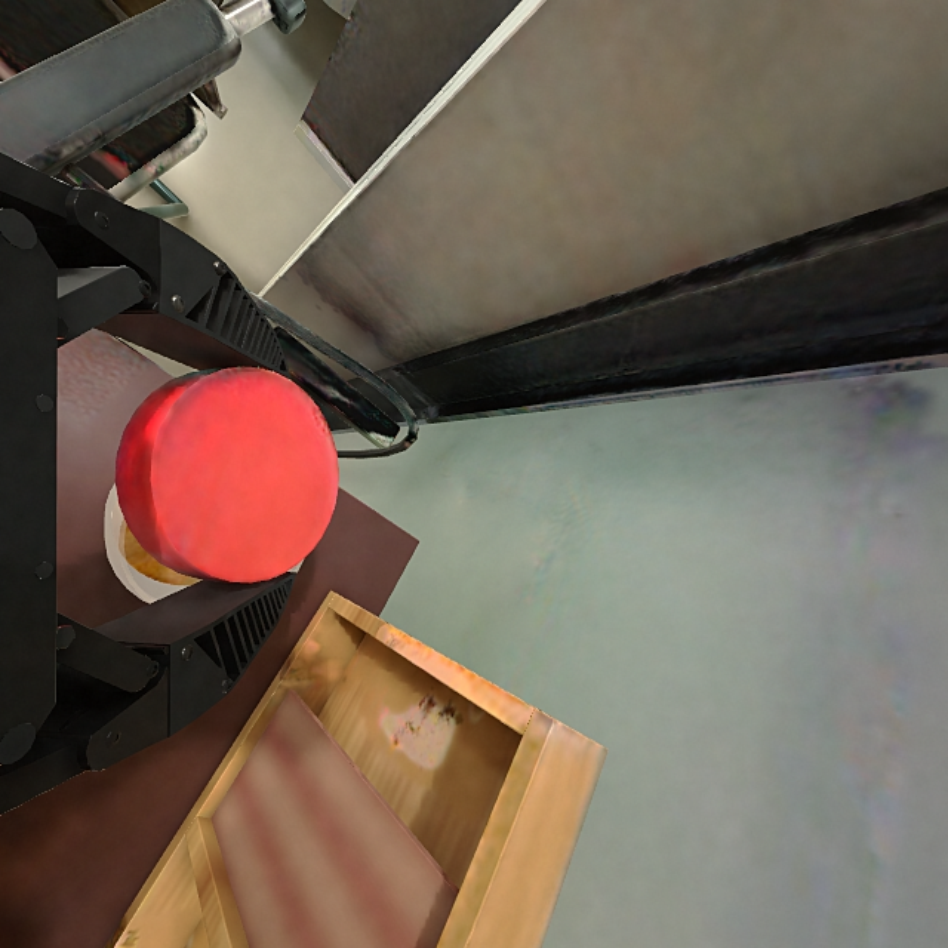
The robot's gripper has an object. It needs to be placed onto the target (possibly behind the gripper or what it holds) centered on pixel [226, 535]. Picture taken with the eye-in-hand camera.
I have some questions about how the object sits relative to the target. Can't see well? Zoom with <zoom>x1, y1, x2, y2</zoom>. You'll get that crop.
<zoom>0, 290, 550, 840</zoom>
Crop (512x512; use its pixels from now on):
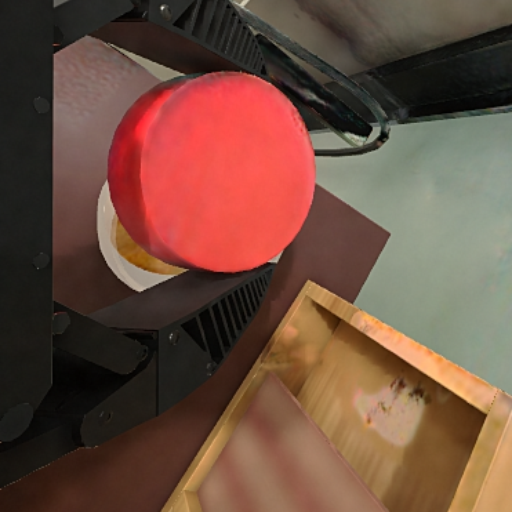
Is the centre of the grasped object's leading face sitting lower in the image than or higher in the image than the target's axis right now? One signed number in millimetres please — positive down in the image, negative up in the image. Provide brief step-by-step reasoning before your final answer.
Leading end at [218, 171], target at [210, 228]
Gap along the axis ≈ 16.9 mm
Pushed straight on, it lands at [208, 170]
Its miss has a component of 58.0 px up in the image
Scale that way ≈ 2.44 px/mm
Offset = 58.0 / 2.44 = 23.8 mm
So: -23.8
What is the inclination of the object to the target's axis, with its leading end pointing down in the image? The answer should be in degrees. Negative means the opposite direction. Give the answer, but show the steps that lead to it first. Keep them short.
Leading end at [218, 171]
10 mm back along its center line: [236, 171]
If it were straight, that would be at [224, 172]
The difference has a component of 0.5 px up in the image
At about 2.76 px/mm, that's 0.5 / 2.76 = 0.2 mm
Its tail end leans asin(0.2 / 10) = 1° that way, so its leading end points down in the image
So: 1
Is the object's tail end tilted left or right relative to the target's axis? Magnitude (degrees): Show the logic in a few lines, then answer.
Leading end at [218, 171]
10 mm back along its center line: [236, 171]
If it were straight, that would be at [224, 172]
The difference has a component of 12.8 px right
At about 3.03 px/mm, that's 12.8 / 3.03 = 4.2 mm
Its tail end leans asin(4.2 / 10) = 25° that way, so its leading end points left
So: Right, 25 degrees
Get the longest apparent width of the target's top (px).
181 px
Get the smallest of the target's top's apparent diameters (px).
154 px
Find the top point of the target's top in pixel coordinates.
[209, 149]
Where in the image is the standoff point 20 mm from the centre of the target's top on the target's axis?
[222, 235]
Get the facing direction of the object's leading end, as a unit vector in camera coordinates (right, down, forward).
[-0.91, 0.01, 0.42]
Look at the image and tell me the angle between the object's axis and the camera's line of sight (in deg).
37 degrees
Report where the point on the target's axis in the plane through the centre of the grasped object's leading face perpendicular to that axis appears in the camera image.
[220, 234]
